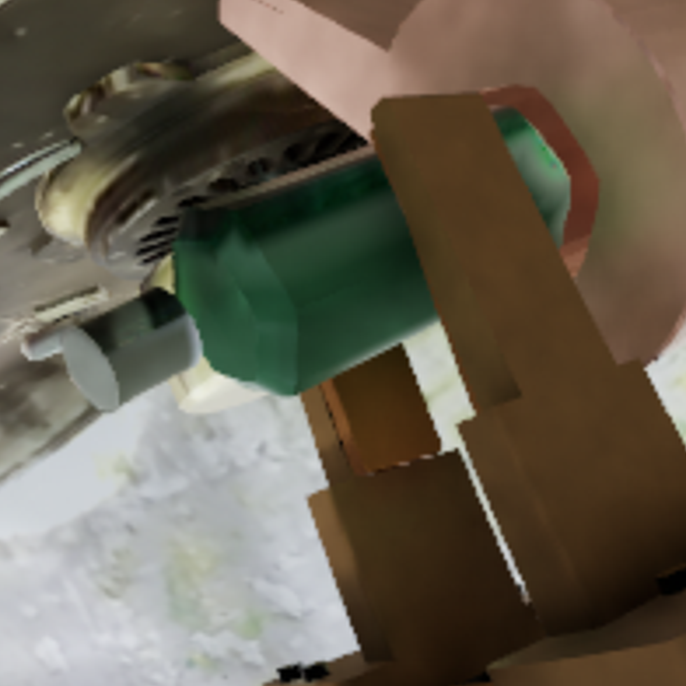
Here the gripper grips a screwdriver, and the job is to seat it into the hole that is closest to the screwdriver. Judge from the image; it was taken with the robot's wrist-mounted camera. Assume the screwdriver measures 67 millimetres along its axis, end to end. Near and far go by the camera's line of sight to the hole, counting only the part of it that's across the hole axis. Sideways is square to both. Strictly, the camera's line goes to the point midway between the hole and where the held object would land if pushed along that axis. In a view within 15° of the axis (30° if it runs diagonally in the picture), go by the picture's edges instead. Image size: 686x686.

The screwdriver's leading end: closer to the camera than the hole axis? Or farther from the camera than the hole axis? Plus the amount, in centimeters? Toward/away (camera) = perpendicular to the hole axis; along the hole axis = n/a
closer, 0.3 cm

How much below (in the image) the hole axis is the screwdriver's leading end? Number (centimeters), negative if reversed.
-0.1

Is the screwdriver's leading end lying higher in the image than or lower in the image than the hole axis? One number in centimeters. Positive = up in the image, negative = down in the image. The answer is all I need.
0.1

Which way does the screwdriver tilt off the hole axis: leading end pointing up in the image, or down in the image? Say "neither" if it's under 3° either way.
up

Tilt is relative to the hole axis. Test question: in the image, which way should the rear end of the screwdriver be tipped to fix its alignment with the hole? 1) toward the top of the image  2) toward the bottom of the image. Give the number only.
1
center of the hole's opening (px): (514, 185)
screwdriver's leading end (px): (517, 180)
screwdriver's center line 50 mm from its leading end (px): (213, 313)
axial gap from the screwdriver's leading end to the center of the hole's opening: 0.2 cm
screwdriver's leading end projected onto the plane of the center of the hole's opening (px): (525, 177)
